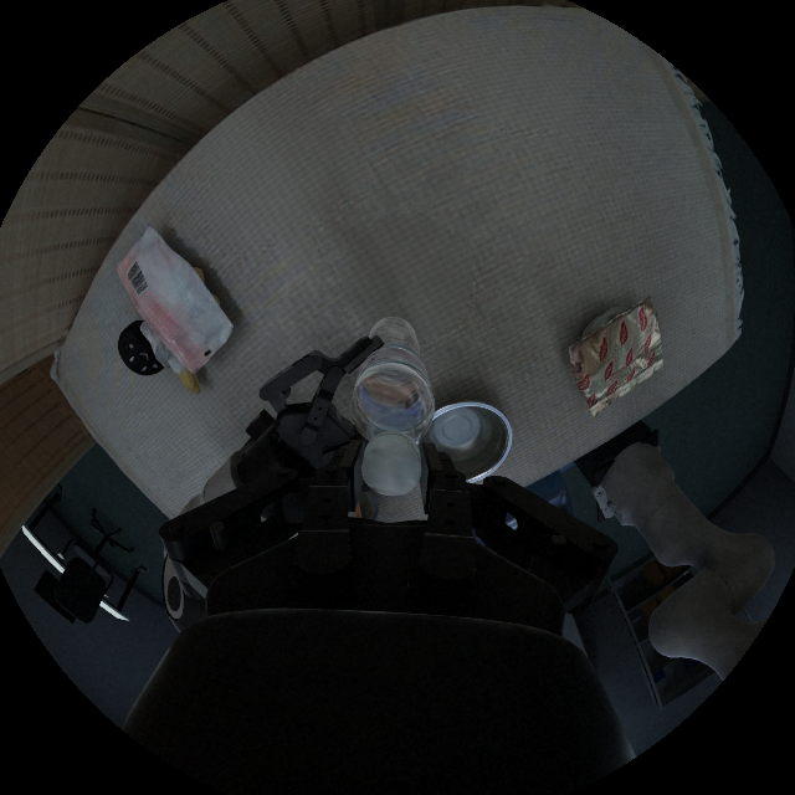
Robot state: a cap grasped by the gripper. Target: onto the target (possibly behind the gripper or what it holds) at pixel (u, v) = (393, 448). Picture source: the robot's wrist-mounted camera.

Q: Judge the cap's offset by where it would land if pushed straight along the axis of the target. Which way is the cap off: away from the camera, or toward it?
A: away
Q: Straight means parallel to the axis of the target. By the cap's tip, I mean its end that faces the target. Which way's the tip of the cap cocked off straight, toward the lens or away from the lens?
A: Away
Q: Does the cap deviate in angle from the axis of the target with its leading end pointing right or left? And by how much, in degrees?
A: 2° right
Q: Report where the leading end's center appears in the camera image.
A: [392, 456]
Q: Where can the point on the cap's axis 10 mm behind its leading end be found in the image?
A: [391, 466]
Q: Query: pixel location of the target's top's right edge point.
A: [416, 447]
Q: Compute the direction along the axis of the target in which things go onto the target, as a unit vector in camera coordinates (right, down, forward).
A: [-0.02, -0.46, 0.89]
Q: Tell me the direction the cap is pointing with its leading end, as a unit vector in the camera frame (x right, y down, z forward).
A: [0.02, -0.30, 0.95]
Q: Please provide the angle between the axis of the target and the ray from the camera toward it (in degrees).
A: 37
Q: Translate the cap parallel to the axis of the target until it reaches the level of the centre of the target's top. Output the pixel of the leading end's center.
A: [392, 451]
